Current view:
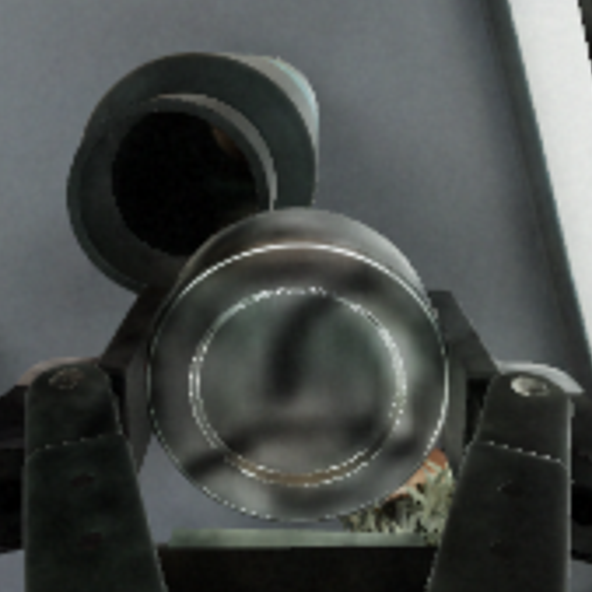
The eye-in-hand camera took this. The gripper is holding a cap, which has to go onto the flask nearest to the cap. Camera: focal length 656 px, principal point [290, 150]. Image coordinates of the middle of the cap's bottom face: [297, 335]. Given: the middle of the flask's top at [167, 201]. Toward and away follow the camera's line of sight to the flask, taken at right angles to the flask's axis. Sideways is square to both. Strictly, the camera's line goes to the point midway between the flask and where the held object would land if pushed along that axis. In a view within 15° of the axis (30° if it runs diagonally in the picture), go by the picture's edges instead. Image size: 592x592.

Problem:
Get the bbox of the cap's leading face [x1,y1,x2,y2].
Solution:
[166, 207, 429, 454]

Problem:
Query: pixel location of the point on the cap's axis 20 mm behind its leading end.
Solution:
[297, 384]

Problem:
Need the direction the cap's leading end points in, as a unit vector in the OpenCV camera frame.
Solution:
[0.02, -0.18, 0.98]

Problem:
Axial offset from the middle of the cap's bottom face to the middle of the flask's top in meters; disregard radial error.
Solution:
Unclear at this size: about 0.004 to 0.021 m. A closer look would settle it.

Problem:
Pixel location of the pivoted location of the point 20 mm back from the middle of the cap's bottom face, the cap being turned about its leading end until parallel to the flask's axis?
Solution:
[294, 380]

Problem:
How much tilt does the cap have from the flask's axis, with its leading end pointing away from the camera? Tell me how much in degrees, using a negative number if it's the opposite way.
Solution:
-1

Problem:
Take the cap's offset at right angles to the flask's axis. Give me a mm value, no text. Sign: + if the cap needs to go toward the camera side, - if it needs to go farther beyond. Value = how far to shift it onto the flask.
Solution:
11

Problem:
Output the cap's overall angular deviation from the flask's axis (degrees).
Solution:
3 degrees
